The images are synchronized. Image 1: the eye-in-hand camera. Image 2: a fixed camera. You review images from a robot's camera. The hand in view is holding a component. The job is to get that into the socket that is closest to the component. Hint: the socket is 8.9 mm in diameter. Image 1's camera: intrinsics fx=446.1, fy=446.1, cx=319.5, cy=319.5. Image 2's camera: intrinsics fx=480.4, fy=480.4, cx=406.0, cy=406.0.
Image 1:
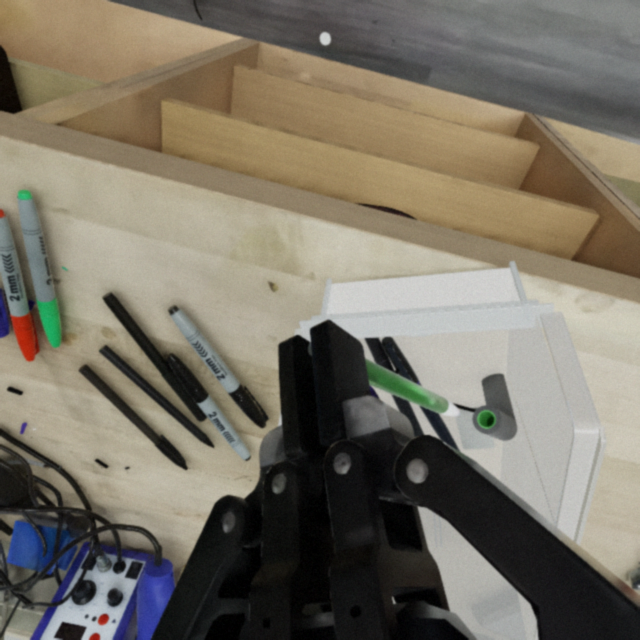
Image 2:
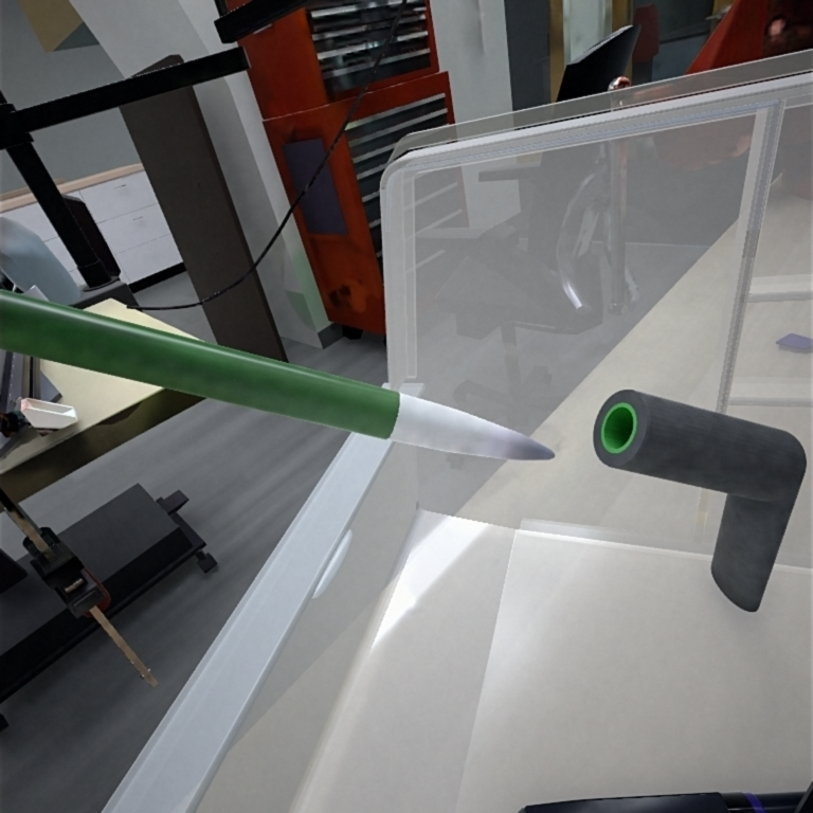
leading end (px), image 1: [459, 413]
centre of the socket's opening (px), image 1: [486, 419]
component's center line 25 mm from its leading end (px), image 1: [445, 407]
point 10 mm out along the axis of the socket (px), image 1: [481, 416]
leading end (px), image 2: [554, 455]
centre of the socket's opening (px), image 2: [618, 427]
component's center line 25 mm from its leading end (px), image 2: [429, 425]
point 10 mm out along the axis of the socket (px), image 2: [576, 417]
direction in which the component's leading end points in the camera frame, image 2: [0.95, 0.24, 0.21]
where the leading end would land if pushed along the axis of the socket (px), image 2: [629, 472]
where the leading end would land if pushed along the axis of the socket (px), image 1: [468, 417]

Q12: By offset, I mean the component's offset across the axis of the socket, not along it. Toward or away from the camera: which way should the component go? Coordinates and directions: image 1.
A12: Toward the camera

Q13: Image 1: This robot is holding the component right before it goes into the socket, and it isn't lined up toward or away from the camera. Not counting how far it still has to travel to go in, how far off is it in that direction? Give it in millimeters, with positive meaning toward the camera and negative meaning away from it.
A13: -9.8 mm

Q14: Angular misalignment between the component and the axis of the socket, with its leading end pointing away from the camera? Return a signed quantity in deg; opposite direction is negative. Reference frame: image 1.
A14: 1
